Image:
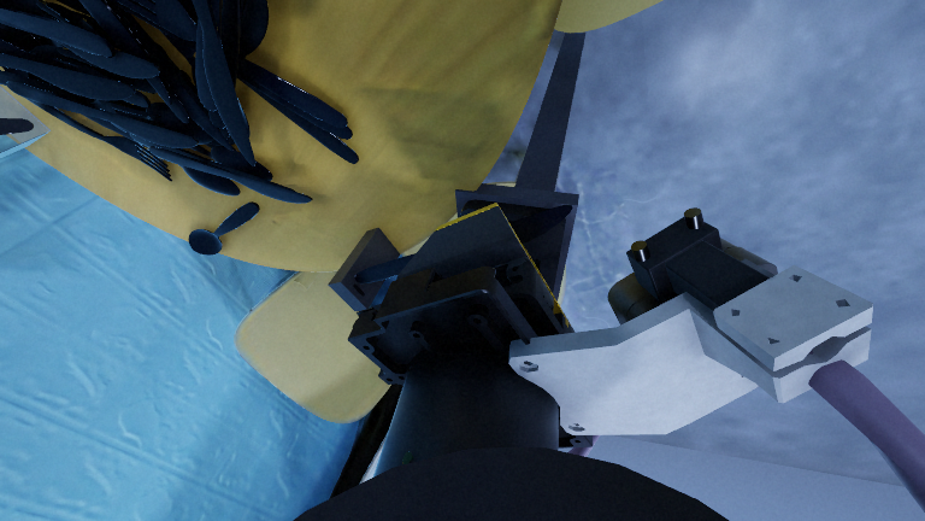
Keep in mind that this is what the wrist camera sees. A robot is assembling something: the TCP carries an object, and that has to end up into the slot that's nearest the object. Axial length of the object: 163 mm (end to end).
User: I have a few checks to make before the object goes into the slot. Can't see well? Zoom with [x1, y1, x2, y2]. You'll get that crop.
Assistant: [310, 210, 440, 340]
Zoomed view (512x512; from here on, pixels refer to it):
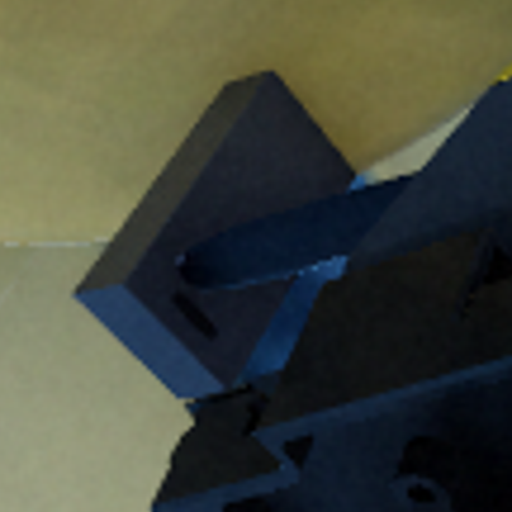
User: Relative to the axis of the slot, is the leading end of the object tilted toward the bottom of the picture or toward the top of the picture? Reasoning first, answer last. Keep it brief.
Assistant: Leading end at (186, 275)
30 mm back along its center line: (303, 240)
If it were straight, that would be at (301, 252)
The difference has a component of 11.5 px toward the top of the picture
At about 5.64 px/mm, that's 11.5 / 5.64 = 2.0 mm
Its rear end leans asin(2.0 / 30) = 4° that way, so its leading end points toward the bottom of the picture
Final answer: down
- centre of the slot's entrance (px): (194, 315)
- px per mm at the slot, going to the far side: 4.2
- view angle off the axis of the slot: 41°
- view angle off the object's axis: 44°
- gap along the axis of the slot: 0.4 mm
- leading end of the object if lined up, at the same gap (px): (196, 315)
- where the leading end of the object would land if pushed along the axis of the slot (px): (185, 275)
